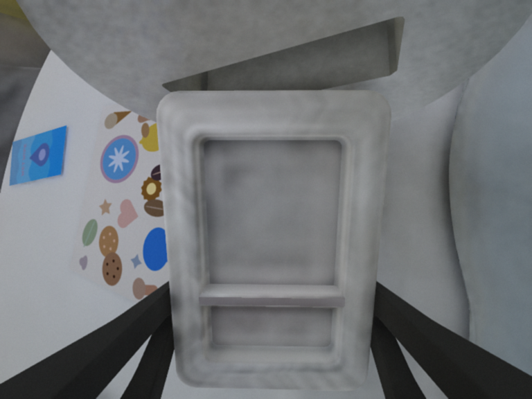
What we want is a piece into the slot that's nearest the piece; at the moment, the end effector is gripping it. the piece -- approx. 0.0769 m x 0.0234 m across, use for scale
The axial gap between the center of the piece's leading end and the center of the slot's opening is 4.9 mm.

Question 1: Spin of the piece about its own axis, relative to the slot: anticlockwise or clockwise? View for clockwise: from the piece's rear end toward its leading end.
Clockwise
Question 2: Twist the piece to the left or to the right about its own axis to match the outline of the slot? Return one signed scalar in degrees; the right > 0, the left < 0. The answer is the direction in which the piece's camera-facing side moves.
-21
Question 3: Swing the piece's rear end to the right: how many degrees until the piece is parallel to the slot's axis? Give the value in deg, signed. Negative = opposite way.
0
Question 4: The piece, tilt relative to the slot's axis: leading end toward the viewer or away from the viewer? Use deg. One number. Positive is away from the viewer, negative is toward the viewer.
-18
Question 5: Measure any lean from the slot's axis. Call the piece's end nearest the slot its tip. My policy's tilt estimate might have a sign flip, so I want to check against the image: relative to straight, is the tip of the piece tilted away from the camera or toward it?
The tip is tilted toward the camera.
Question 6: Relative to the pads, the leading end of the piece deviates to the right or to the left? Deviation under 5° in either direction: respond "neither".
neither
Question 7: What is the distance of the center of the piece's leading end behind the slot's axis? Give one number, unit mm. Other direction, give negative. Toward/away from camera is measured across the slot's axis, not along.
2.7
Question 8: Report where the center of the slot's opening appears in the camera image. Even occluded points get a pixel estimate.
(273,79)
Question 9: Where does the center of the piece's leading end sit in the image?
(272,96)
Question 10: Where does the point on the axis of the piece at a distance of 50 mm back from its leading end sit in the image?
(271,230)
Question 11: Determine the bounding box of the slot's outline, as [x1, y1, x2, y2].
[159, 14, 405, 114]
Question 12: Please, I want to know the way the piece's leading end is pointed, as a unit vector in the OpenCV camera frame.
[0.00, -0.98, -0.19]
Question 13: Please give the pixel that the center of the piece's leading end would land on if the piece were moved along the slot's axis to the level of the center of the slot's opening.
(272,84)
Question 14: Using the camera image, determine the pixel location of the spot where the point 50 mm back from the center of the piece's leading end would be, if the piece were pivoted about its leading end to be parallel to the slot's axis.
(272,237)
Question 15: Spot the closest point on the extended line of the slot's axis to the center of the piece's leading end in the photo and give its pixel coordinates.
(273,92)
